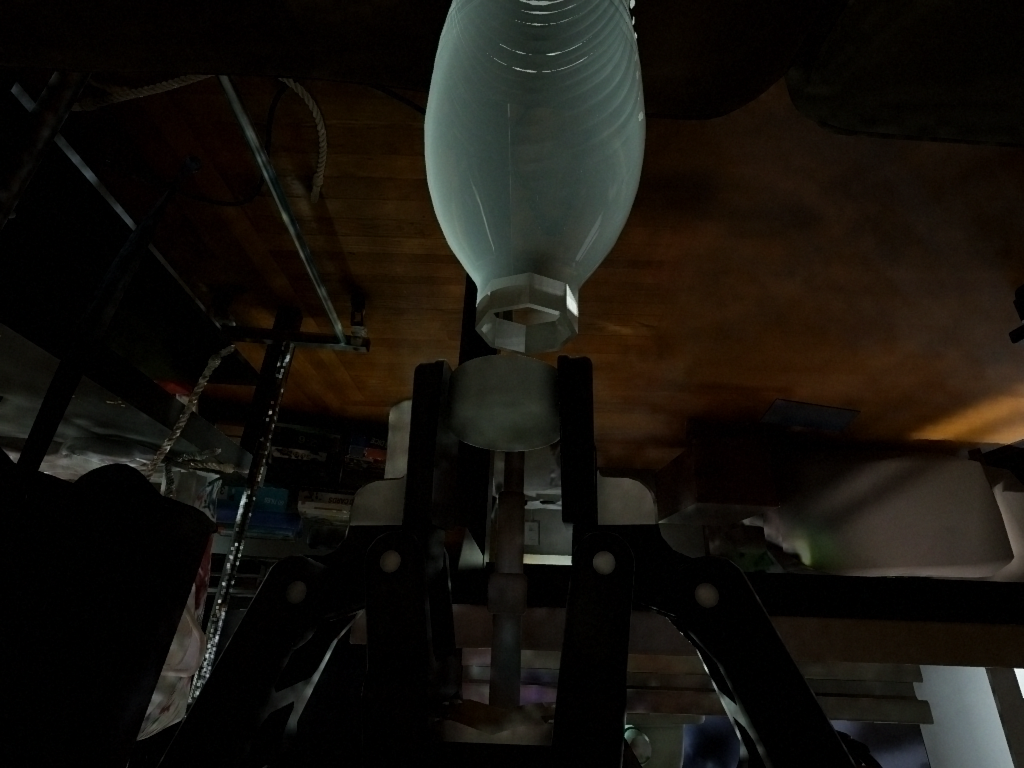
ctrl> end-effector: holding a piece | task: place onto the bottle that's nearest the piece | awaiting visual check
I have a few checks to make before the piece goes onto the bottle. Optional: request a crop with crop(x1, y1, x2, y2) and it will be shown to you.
crop(410, 300, 620, 510)
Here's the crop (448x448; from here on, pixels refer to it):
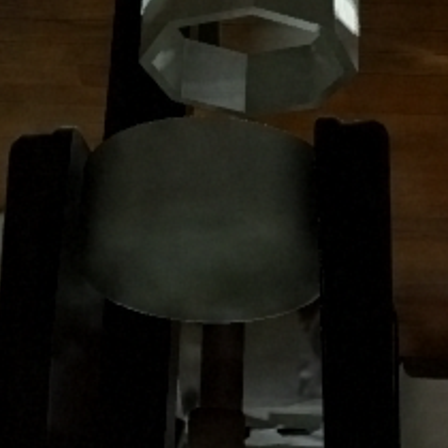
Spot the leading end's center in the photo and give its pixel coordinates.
(210, 183)
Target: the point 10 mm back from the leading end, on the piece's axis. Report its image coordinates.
(206, 261)
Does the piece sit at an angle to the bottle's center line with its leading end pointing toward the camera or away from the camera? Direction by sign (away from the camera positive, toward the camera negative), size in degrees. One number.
5
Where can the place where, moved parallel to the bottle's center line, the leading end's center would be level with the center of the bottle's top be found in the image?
(213, 103)
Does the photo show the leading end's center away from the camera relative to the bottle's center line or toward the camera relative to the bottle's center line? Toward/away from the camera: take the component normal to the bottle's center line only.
away
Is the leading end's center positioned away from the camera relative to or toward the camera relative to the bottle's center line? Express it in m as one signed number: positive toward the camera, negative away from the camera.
-0.0087
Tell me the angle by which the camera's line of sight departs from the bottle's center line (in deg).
60 degrees
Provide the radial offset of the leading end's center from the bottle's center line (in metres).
0.0095 m
